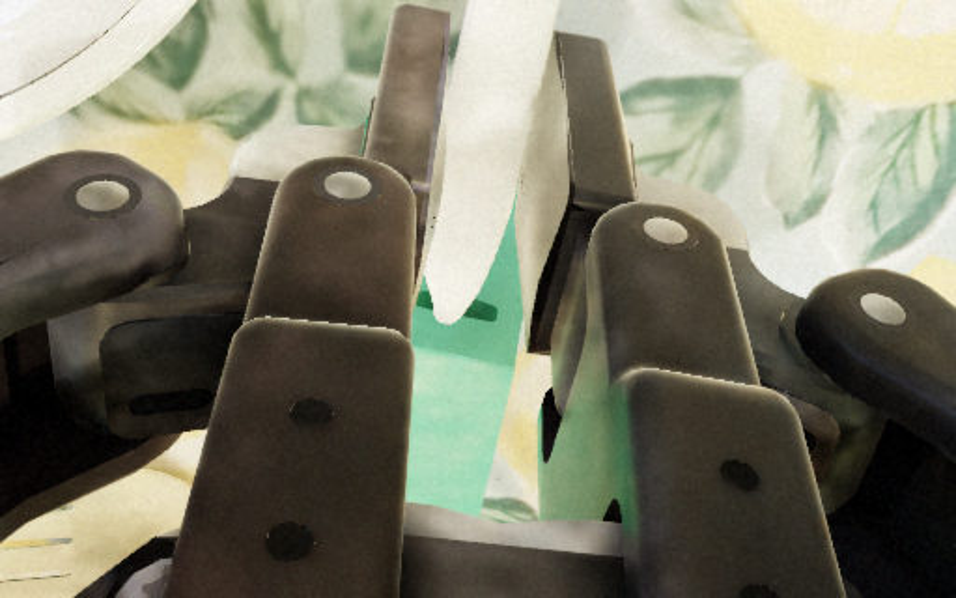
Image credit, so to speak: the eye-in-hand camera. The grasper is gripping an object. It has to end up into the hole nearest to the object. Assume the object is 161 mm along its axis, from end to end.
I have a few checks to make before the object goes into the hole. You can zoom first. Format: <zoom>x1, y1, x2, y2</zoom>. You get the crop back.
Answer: <zoom>100, 50, 600, 550</zoom>
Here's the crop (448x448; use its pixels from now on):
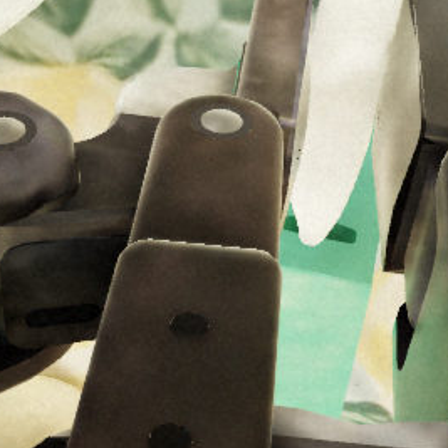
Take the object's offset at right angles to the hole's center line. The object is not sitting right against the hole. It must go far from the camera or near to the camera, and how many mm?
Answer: Far from the camera, by 12.7 mm.
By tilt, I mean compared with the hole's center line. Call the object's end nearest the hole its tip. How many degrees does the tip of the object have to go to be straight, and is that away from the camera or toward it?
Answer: 8°, toward the camera
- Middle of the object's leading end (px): (310, 239)
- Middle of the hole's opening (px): (319, 227)
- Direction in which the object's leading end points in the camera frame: [-0.15, 0.68, 0.72]
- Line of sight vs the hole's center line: 51 degrees
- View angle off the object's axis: 42 degrees
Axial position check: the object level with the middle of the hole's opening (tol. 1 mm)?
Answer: No
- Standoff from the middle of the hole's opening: 7.4 mm
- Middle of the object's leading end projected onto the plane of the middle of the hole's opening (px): (305, 271)
